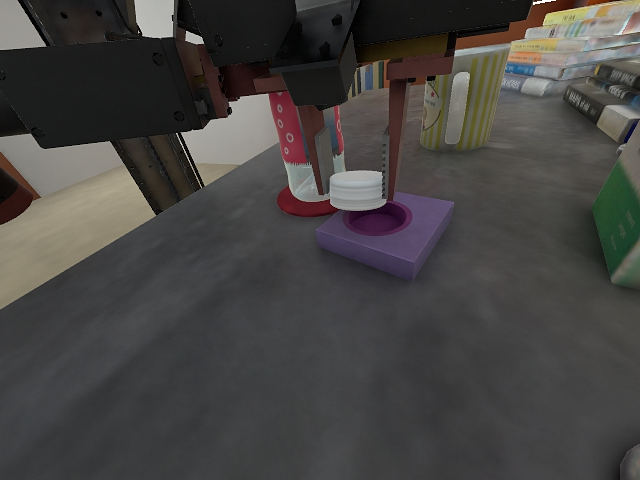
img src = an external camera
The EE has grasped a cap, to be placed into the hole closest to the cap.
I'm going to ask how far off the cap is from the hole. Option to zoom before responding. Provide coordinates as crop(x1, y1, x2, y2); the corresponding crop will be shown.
crop(280, 140, 430, 290)
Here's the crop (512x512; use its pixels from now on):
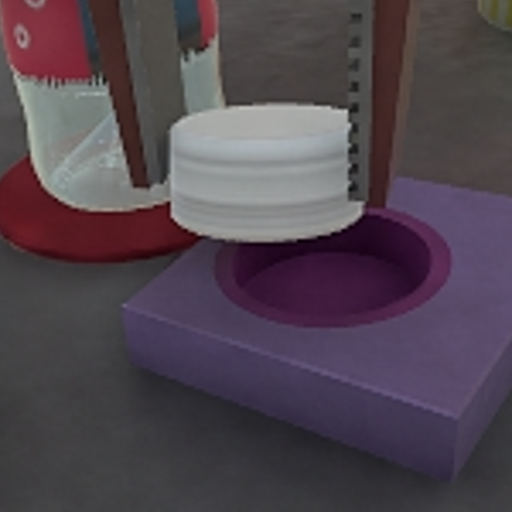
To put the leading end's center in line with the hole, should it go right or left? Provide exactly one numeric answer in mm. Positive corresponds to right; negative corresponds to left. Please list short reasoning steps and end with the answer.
Leading end at [265, 212], hole at [329, 259]
Gap along the axis ≈ 12.1 mm
Pushed straight in, it lands at [268, 261]
Its miss has a component of 60.5 px left
Scale that way ≈ 4.67 px/mm
Offset = 60.5 / 4.67 = 13.0 mm
Answer: 13.0
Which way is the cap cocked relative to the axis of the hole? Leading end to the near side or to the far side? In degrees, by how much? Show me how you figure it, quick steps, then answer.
If it were straight, the cap would be seen about 61° from end-on
It's seen about 73° from end-on
Its rear end leans 73 - 61 = 12° to the far side, so its leading end points to the near side
Answer: Near side, 12°
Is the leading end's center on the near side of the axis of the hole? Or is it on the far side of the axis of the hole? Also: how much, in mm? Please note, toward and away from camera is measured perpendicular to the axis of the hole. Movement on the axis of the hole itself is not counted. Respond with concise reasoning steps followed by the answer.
Leading end at [265, 212], hole at [329, 259]
Gap along the axis ≈ 12.1 mm
Pushed straight in, it lands at [268, 261]
Its miss has a component of 1.3 px to the far side
Scale that way ≈ 2.45 px/mm
Offset = 1.3 / 2.45 = 0.5 mm
Answer: Far side, 0.5 mm
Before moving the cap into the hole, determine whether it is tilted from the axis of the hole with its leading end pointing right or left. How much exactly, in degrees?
Left, 3°
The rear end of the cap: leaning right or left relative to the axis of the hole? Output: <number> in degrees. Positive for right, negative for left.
3
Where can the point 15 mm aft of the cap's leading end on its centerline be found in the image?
[265, 141]
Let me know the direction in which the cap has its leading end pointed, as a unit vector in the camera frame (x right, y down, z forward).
[0.06, 0.91, 0.42]
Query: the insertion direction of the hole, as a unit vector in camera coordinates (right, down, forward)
[0.14, 0.79, 0.59]
